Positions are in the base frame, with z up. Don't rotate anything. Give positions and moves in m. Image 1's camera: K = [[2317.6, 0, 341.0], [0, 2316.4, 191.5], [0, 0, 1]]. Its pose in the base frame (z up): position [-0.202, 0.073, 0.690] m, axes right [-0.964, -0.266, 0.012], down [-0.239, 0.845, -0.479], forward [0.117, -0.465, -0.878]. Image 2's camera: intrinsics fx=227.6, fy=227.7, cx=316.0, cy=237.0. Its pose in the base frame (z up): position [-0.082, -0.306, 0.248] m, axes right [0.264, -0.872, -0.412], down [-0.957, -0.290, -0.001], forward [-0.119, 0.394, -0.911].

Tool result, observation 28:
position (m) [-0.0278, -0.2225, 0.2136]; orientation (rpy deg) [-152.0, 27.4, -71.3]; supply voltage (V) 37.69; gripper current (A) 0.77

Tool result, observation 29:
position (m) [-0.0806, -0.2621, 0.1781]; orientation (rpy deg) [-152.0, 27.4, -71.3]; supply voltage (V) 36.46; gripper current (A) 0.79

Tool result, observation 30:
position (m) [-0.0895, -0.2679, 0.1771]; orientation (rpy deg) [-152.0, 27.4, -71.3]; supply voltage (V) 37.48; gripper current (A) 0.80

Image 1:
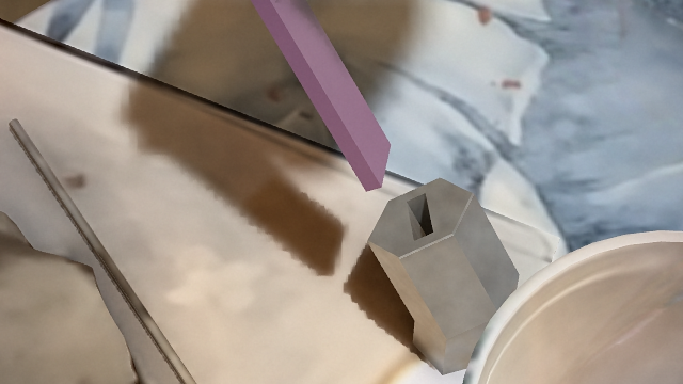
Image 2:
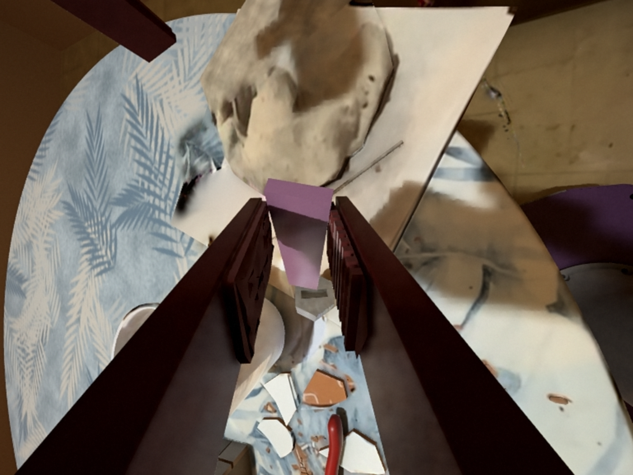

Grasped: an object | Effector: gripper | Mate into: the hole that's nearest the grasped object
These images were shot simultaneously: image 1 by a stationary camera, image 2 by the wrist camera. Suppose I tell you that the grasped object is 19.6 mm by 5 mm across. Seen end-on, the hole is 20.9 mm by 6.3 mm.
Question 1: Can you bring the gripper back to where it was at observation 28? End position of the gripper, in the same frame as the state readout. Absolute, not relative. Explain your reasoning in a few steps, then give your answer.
Now at [-0.0895, -0.2679, 0.1771]
Move by [0.0617, 0.0454, 0.0365]
x: -0.0895 + 0.0617 = -0.0278
y: -0.2679 + 0.0454 = -0.2225
z: 0.1771 + 0.0365 = 0.2136
So: [-0.0278, -0.2225, 0.2136]
